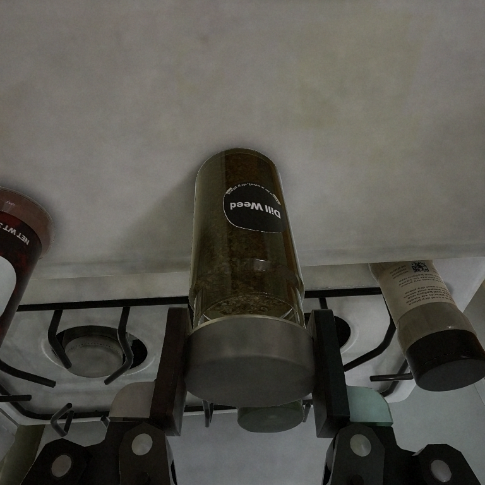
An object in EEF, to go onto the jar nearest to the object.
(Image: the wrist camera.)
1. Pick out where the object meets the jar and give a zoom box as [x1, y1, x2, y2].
[170, 240, 360, 430]
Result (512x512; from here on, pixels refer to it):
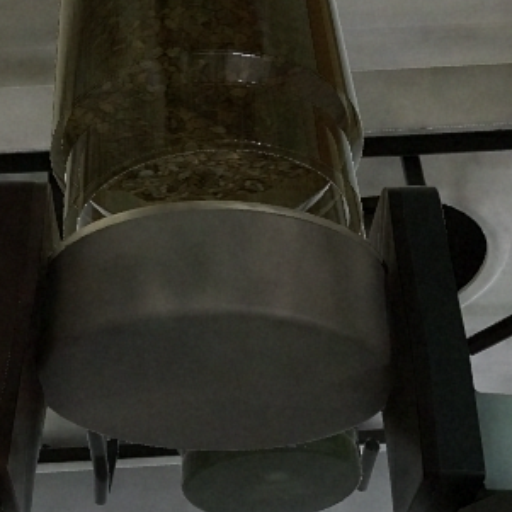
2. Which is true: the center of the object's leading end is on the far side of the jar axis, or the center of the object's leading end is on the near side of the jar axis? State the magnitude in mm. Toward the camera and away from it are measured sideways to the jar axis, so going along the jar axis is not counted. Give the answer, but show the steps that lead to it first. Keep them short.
Leading end at (215, 288), jar at (213, 235)
Gap along the axis ≈ 5.2 mm
Pushed straight on, it lands at (212, 253)
Its miss has a component of 17.7 px to the far side
Scale that way ≈ 4.2 px/mm
Offset = 17.7 / 4.2 = 4.2 mm
Final answer: 4.2 mm to the far side
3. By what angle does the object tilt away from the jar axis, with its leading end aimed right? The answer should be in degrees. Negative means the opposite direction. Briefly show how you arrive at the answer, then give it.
Leading end at (215, 288)
10 mm back along its center line: (214, 363)
If it were straight, that would be at (220, 360)
The difference has a component of 5.6 px left
At about 8.12 px/mm, that's 5.6 / 8.12 = 0.7 mm
Its rear end leans asin(0.7 / 10) = 4° that way, so its leading end points right
Final answer: 4
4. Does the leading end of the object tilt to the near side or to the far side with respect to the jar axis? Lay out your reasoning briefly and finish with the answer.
If it were straight, the object would be seen about 60° from end-on
It's seen about 64° from end-on
Its rear end leans 64 - 60 = 4° to the far side, so its leading end points to the near side
Final answer: Near side
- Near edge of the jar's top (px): (206, 141)
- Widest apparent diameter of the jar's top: 299 px
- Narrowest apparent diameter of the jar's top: 168 px
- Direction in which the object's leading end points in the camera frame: [0.01, -0.75, 0.66]
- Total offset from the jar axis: 4.2 mm
